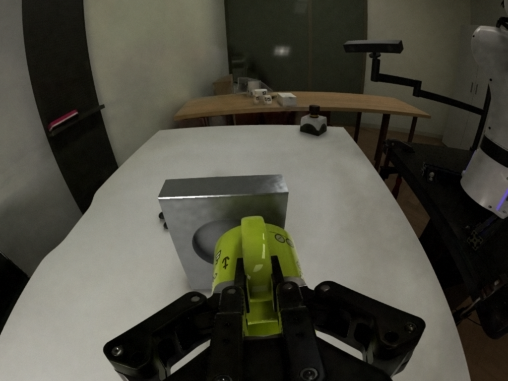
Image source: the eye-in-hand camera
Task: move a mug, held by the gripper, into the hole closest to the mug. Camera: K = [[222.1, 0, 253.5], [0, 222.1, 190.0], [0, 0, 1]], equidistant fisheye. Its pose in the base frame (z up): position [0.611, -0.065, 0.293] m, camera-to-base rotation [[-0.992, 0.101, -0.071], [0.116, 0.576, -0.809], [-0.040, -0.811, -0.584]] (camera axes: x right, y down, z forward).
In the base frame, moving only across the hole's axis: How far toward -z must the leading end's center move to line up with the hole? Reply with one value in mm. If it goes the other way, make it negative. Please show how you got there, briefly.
Move to the right ≈ -27.3 mm, along [-1.00, 0.05, -0.05]
Move further from the camera ≈ 11.0 mm, along [0.05, 0.00, -1.00]
z: -27.3 × -0.05 + 11.0 × -1.0 = -9.6 mm
=> 9.6
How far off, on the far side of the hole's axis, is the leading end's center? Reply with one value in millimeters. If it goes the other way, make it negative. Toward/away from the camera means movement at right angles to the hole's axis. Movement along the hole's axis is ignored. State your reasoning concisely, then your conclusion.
Leading end at (254, 251), hole at (229, 245)
Gap along the axis ≈ 18.8 mm
Pushed straight in, it lands at (253, 238)
Its miss has a component of 6.5 px nearer to the camera
Scale that way ≈ 0.59 px/mm
Offset = 6.5 / 0.59 = 11.0 mm
=> -11.0
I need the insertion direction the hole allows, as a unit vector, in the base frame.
[-0.05, -1.00, 0.00]
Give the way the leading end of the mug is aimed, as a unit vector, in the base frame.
[-0.04, -1.00, -0.02]
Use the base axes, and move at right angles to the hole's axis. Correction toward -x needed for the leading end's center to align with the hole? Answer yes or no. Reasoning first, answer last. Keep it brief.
Move to the right ≈ -27.3 mm, along [-1.00, 0.05, -0.05]
Move further from the camera ≈ 11.0 mm, along [0.05, 0.00, -1.00]
x: -27.3 × -1.0 + 11.0 × 0.05 = 27.8 mm
=> no
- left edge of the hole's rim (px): (192, 246)
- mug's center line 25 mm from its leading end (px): (256, 271)
